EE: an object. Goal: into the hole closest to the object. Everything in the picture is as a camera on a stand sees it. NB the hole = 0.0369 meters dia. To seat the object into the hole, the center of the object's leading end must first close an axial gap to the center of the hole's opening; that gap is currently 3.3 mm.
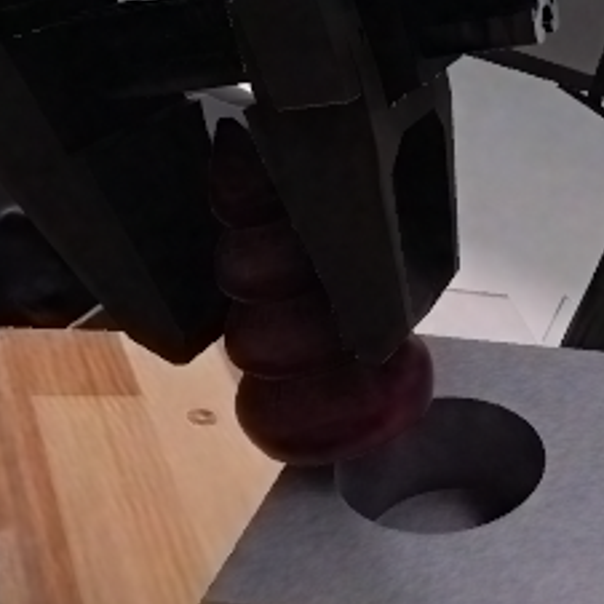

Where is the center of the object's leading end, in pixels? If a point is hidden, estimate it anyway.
x=351, y=420
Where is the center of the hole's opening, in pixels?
x=441, y=458
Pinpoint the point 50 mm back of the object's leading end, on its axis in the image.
x=231, y=134
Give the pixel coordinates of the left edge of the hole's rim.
x=334, y=474
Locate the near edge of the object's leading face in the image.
x=352, y=466
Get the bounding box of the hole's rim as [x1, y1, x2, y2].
[334, 397, 545, 533]
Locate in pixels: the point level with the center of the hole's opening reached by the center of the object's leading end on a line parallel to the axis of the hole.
x=354, y=434
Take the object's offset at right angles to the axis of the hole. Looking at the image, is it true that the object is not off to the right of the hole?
Yes
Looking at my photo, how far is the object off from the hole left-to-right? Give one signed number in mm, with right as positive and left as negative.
-14.6 mm
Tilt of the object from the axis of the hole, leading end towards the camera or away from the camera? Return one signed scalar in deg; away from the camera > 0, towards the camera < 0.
-8
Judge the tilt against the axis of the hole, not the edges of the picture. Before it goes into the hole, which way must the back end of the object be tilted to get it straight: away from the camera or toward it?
The back end must be tilted 8° toward the camera.
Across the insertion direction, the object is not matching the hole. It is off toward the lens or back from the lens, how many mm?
Back from the lens, 10.2 mm.
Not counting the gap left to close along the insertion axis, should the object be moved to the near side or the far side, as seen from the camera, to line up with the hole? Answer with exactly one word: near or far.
near
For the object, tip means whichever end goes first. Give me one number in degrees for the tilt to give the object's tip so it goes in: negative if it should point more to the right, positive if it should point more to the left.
+11°
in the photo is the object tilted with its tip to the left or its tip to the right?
right
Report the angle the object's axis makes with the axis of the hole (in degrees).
13°
